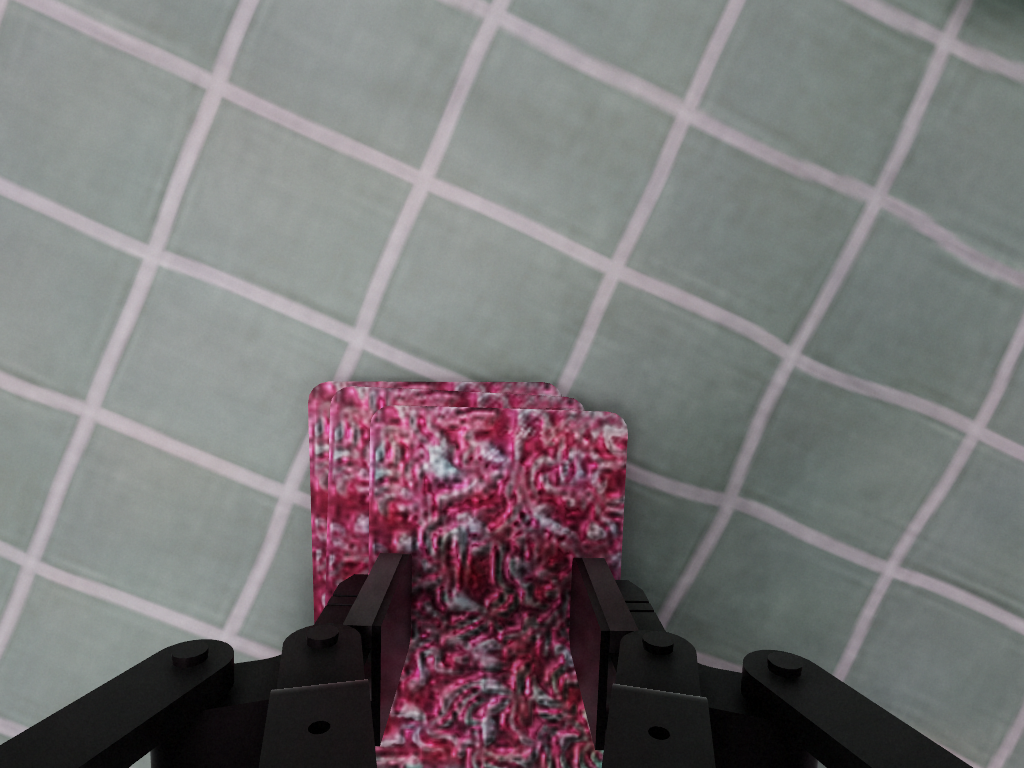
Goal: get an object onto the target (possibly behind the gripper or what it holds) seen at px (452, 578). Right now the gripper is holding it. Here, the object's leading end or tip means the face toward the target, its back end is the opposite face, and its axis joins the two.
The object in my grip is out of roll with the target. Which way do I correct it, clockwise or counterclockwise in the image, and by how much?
Clockwise, by 2°.
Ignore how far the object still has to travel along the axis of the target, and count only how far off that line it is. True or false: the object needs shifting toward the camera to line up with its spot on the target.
True
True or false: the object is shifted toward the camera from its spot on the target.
False
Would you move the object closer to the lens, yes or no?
Yes
